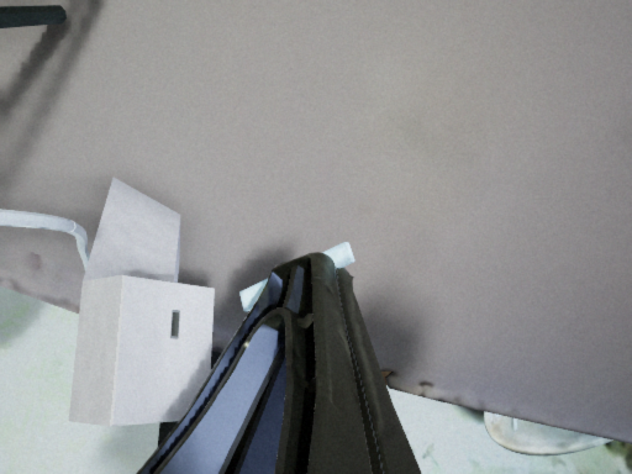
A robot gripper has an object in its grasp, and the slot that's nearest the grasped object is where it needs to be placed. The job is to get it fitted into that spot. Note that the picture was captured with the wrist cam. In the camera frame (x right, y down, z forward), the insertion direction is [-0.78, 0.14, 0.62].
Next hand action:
Tilt the object's tail end 15 degrees down in the image, pivoting on its leading end. Turn it 4 degrees clockwise, as seen from its tail end. Move the object 3.8 mm down in the image and 8.3 mm closer to the camera. Then push it straight in.
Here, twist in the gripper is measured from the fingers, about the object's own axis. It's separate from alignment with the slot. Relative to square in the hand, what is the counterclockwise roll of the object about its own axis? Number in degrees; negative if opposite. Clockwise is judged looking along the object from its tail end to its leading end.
+24
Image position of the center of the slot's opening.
(175, 324)
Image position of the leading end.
(243, 301)
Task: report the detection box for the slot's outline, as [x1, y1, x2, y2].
[171, 312, 179, 336]
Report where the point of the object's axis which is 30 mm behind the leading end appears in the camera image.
(344, 253)
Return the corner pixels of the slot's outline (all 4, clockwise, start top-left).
(172, 312), (179, 312), (177, 336), (171, 336)
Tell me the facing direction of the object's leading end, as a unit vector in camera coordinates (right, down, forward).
[-0.74, 0.38, 0.56]
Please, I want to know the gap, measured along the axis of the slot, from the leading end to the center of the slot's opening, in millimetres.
14.0 mm
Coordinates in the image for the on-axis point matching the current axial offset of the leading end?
(216, 321)
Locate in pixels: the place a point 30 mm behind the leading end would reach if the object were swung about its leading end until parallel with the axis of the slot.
(350, 291)
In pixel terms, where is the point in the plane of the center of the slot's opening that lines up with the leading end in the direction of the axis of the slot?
(202, 305)
